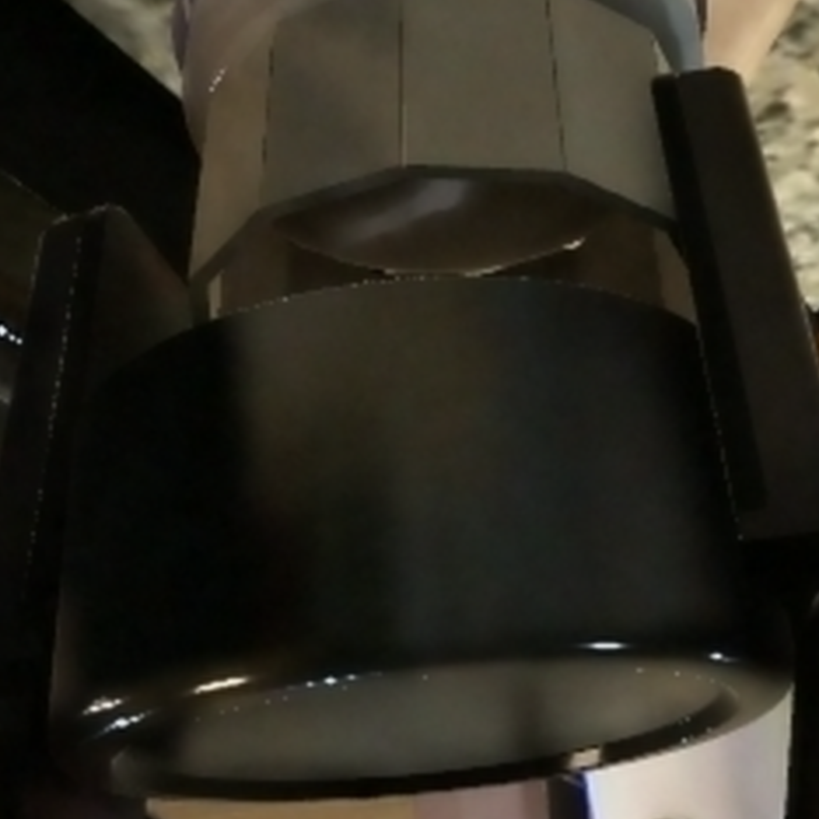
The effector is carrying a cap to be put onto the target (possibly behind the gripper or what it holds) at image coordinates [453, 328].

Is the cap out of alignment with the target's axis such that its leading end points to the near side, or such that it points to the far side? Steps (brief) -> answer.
If it were straight, the cap would be seen about 62° from end-on
It's seen about 68° from end-on
Its tail end leans 68 - 62 = 6° to the far side, so its leading end points to the near side
Answer: Near side
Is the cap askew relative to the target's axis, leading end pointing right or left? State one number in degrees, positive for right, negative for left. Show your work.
Leading end at [411, 420]
20 mm back along its center line: [430, 728]
If it were straight, that would be at [413, 721]
The difference has a component of 16.0 px right
At about 16.5 px/mm, that's 16.0 / 16.5 = 1.0 mm
Its tail end leans asin(1.0 / 20) = 3° that way, so its leading end points left
Answer: -3
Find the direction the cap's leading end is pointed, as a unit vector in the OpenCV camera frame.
[-0.06, -0.84, 0.54]
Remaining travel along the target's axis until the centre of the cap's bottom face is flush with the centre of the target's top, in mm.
7.7 mm
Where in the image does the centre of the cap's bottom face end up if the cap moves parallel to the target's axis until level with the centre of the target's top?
[410, 325]
